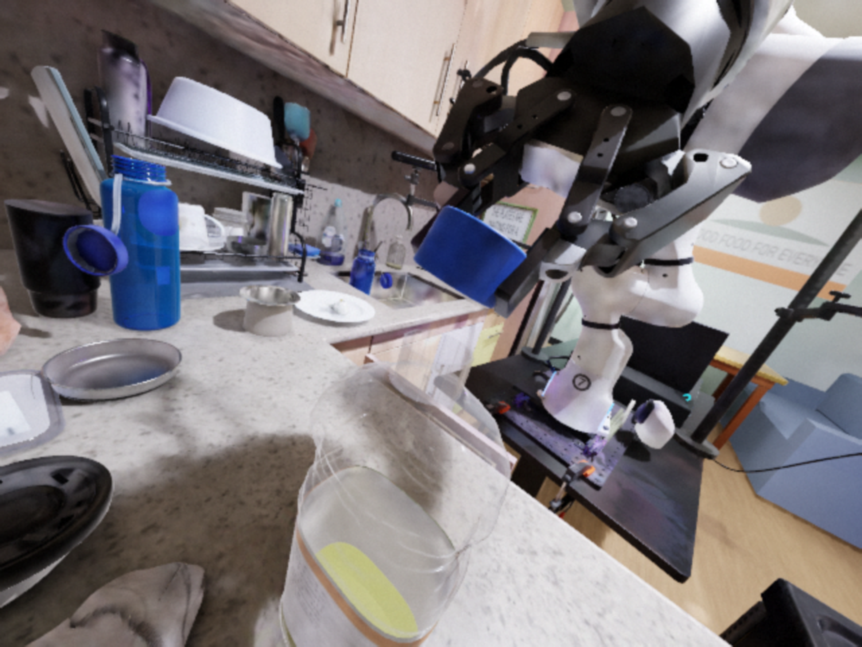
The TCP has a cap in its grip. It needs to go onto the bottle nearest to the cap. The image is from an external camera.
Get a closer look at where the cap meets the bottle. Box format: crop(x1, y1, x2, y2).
crop(290, 170, 540, 420)
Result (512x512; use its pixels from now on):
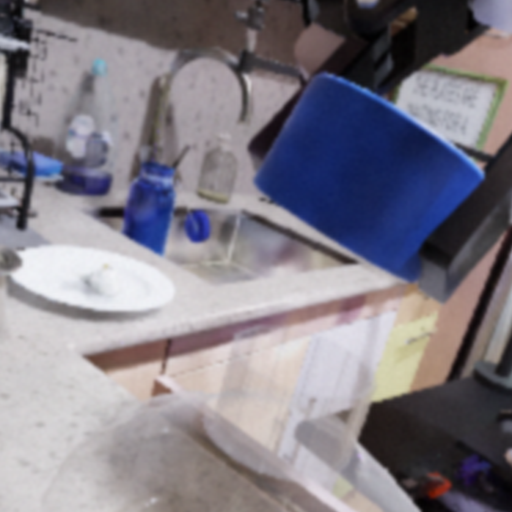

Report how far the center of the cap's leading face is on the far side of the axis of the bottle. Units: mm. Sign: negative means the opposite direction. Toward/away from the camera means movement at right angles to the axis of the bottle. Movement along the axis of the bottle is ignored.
-2.3

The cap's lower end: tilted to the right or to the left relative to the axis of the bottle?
Left

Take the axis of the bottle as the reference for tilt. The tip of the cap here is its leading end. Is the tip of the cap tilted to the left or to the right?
The tip is tilted to the left.

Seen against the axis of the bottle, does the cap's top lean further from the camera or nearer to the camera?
Further

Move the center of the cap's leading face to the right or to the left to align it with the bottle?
Right

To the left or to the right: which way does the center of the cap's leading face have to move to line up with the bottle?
Right
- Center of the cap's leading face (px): (333, 233)
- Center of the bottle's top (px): (304, 359)
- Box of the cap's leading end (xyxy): [250, 183, 414, 285]
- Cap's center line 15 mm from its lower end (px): (370, 173)
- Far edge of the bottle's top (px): (312, 333)
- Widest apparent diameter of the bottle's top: 150 px
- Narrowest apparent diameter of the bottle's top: 61 px
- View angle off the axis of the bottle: 66 degrees
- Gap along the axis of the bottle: 31.7 mm
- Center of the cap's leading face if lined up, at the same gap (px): (344, 235)
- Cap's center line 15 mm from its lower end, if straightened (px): (354, 166)
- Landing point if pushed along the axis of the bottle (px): (294, 360)
